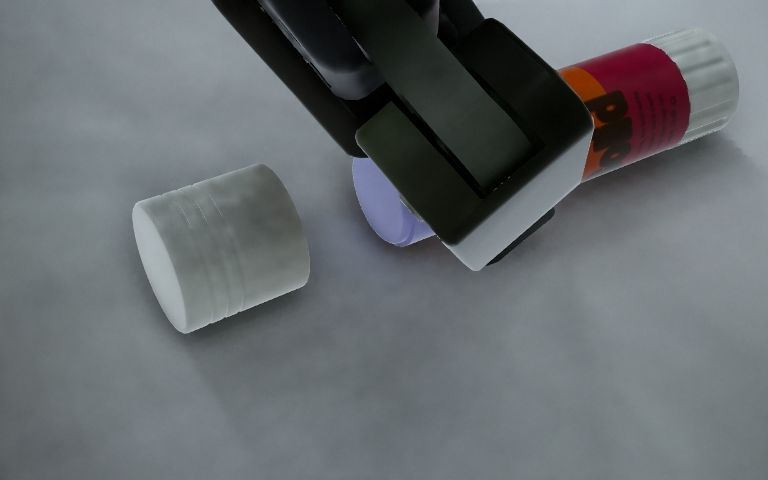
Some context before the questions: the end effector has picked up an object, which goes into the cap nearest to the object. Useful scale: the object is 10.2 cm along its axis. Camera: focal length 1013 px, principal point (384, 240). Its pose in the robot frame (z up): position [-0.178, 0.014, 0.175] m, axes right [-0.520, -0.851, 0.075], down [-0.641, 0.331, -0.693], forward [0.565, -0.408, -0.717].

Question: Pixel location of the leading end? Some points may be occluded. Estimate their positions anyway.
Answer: (376, 195)
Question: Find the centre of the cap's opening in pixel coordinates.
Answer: (278, 225)
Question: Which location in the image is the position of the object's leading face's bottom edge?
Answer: (394, 244)
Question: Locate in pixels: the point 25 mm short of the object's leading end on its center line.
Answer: (465, 163)
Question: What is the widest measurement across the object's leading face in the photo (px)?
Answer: 105
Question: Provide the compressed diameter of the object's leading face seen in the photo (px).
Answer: 42
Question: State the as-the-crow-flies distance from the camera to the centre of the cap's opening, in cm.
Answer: 22.5 cm
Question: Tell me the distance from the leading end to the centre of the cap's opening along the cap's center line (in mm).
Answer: 25.6
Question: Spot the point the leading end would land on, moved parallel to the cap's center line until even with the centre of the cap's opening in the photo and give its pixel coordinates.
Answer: (278, 231)
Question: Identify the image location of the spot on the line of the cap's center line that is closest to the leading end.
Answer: (377, 189)
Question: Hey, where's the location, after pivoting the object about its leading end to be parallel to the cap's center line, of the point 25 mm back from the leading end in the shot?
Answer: (464, 163)
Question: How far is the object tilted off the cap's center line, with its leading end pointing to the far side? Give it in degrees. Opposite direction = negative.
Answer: 1
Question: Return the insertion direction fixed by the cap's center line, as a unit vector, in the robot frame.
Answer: [0.00, 1.00, 0.00]
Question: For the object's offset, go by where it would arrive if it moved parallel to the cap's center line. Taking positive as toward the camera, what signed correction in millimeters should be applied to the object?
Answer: +1.5 mm
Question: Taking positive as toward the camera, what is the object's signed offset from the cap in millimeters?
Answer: -1.5 mm
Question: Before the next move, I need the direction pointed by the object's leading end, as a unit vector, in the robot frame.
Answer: [0.01, 1.00, -0.01]
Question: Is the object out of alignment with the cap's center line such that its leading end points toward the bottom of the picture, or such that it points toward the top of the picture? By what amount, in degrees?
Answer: 0 deg
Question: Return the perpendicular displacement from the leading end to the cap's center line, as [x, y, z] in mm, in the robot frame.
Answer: [-0.1, 0.0, 1.9]
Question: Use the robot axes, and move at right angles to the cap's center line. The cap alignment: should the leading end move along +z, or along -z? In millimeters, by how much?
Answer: 1.9 mm +z
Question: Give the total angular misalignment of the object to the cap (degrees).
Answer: 1
